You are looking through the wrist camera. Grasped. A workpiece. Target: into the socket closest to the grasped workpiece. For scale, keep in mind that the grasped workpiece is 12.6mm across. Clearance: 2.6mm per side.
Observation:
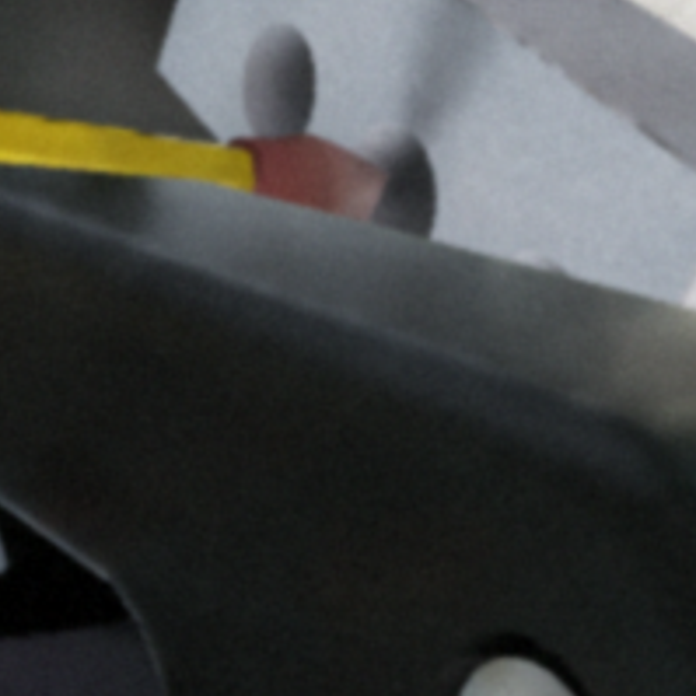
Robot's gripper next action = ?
Swing the workpiece's back end 5.7° down in the image and 5.0° away from the camera, pivoting on its leading end. Then guide it straight in.
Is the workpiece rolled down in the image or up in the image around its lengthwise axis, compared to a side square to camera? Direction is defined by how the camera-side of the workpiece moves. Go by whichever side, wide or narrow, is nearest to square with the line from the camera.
Down
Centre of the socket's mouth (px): [387, 195]
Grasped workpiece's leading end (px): [374, 197]
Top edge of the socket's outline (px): [385, 122]
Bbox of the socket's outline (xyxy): [343, 122, 436, 270]
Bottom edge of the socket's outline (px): [389, 270]
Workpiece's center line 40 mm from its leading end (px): [96, 159]
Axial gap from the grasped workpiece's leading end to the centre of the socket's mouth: 2.4 mm
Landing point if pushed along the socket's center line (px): [389, 197]
